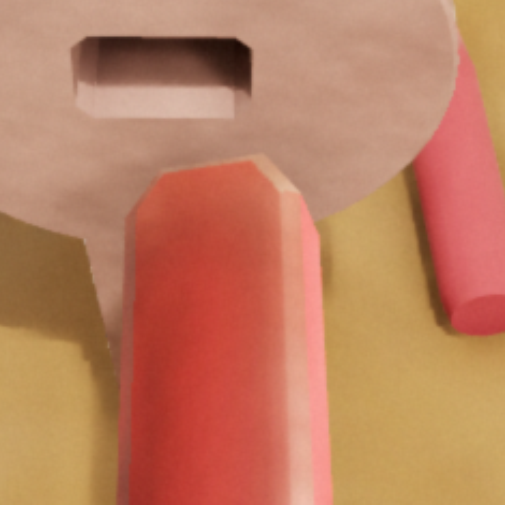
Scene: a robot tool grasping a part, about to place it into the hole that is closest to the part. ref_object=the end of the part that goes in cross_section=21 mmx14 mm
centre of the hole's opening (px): [162, 78]
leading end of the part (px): [222, 182]
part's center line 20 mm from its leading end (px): [223, 335]
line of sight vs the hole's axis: 48°
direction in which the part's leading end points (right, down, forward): [0.01, -0.81, 0.59]
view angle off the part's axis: 58°
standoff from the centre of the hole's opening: 12 mm
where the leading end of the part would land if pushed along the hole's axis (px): [223, 106]

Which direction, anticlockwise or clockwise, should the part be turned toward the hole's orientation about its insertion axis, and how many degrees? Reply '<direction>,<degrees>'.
clockwise,15

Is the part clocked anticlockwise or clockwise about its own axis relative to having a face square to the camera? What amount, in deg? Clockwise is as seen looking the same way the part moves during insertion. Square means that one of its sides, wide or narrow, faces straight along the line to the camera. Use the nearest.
anticlockwise, 15°

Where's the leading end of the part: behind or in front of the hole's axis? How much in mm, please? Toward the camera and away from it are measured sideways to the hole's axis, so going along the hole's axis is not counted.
behind, 5 mm

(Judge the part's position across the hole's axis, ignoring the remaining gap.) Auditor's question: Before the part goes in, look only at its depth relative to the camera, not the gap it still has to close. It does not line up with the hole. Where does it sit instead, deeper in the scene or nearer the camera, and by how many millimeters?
Deeper in the scene, 5 mm

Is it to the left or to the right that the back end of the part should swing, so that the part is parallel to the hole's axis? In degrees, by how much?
0°

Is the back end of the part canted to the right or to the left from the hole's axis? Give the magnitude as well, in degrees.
0°

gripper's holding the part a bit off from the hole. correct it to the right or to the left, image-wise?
to the left

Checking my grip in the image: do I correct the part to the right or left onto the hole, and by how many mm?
Left, 8 mm

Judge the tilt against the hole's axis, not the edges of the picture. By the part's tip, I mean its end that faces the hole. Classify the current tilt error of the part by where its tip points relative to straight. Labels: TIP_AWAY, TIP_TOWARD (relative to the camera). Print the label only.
TIP_TOWARD

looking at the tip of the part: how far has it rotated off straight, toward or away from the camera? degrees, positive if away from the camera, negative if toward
-6°
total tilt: 6°
